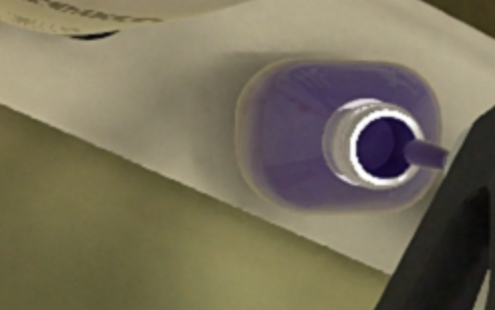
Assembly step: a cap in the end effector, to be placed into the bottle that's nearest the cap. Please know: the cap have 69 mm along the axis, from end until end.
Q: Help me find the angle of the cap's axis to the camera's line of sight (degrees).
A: 26 deg
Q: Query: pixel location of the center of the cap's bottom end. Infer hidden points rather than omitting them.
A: [413, 151]
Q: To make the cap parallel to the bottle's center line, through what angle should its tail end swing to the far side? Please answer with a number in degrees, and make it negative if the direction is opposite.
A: -9
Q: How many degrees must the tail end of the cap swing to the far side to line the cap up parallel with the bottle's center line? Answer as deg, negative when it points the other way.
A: -9
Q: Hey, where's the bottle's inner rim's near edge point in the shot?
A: [357, 140]
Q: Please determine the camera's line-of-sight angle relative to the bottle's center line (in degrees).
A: 16 deg
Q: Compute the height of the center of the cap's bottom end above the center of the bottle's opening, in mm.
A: 4 mm
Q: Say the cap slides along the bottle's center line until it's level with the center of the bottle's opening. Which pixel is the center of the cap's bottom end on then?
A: [405, 149]
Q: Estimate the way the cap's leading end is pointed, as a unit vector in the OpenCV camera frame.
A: [-0.50, -0.07, 0.87]
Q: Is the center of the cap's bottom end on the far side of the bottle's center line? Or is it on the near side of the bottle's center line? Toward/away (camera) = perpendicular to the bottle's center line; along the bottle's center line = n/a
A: Far side
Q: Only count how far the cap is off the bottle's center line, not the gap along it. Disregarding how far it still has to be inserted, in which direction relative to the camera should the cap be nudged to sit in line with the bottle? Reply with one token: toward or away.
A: toward
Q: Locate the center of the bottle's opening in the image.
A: [386, 147]
